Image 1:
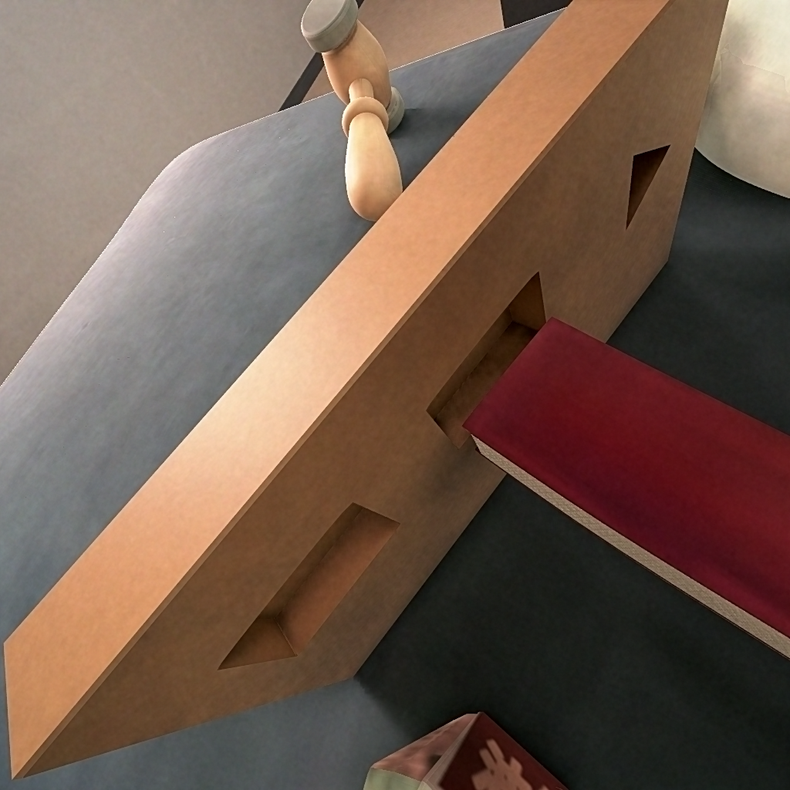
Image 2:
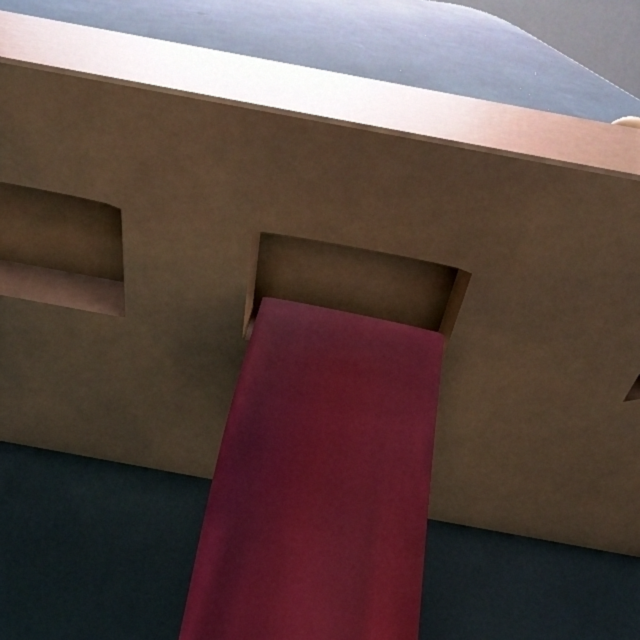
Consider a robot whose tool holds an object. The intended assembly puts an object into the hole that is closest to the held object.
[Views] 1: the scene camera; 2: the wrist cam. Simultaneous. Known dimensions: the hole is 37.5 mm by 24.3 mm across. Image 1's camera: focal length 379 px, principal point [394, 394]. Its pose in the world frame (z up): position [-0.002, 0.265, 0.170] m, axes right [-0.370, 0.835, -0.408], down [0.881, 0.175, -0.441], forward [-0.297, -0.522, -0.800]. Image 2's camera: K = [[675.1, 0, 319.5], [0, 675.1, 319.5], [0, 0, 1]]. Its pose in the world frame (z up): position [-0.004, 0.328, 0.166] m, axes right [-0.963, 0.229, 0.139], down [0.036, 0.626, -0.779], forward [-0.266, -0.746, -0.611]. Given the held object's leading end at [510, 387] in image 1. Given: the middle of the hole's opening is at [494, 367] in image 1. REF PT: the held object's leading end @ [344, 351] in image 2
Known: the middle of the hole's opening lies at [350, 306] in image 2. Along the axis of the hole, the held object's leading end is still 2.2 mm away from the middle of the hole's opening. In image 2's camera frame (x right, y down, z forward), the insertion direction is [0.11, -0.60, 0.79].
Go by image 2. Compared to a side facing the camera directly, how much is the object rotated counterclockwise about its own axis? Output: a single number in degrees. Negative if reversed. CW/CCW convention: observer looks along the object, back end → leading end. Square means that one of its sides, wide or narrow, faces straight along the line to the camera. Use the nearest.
-5

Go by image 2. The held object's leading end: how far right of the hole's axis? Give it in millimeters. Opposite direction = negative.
0

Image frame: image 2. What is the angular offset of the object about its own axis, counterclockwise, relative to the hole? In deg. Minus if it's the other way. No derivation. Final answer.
-1

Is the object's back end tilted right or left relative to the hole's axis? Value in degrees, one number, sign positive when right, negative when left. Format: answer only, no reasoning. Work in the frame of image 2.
-1

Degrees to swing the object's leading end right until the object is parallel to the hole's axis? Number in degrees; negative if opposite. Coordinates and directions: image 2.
-1

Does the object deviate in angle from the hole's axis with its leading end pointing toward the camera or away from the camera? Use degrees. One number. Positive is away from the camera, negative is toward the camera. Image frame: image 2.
-4

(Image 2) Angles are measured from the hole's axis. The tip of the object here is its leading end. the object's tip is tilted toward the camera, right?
yes

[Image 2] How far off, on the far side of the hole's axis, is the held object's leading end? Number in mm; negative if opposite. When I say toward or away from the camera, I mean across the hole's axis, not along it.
9

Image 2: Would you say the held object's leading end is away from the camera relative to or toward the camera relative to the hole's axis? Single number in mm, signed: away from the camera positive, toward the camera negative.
9
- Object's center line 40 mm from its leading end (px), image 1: [695, 492]
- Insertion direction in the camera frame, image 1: [-0.66, -0.46, 0.59]
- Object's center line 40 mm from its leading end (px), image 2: [317, 549]
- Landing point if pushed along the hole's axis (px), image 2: [345, 343]
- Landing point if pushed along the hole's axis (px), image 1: [503, 383]

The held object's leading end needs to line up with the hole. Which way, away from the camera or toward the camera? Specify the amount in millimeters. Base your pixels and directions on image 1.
Toward, 8 mm

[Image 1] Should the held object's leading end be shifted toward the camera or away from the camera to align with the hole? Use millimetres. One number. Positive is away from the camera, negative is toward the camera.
-8
